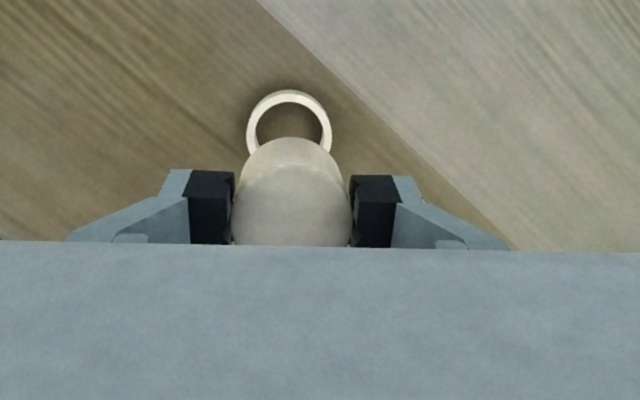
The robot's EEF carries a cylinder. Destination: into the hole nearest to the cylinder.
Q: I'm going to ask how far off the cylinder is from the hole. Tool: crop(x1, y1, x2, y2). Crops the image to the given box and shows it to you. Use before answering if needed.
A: crop(180, 40, 410, 270)
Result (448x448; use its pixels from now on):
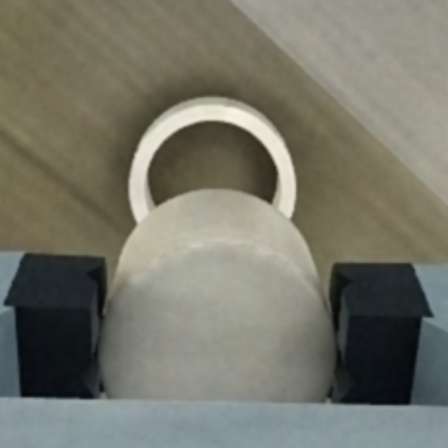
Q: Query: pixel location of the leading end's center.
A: (216, 284)
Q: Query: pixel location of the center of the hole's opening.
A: (212, 189)
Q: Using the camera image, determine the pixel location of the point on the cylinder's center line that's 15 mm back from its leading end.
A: (217, 319)
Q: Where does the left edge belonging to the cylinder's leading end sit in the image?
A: (116, 286)
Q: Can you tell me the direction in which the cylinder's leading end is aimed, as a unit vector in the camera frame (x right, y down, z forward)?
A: [-0.06, -0.33, 0.94]
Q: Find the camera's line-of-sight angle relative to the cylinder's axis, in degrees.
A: 18
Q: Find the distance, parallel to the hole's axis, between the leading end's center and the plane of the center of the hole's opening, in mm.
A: Unclear from nearly end-on: roughly 85 to 111 mm. A side view would settle it.
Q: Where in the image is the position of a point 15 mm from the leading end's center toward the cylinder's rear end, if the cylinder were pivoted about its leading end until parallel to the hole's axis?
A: (215, 319)
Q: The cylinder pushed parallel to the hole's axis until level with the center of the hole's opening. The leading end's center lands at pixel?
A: (217, 158)
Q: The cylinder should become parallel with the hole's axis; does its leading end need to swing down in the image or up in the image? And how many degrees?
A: 0°
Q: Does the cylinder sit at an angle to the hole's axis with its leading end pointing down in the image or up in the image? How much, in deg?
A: 0°
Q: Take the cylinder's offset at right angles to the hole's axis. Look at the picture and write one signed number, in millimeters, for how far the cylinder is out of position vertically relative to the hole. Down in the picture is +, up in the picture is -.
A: -7.6 mm
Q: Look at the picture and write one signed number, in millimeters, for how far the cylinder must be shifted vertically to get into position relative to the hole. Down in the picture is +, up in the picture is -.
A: +7.6 mm
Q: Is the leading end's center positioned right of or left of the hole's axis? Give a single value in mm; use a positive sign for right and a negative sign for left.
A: 1.4
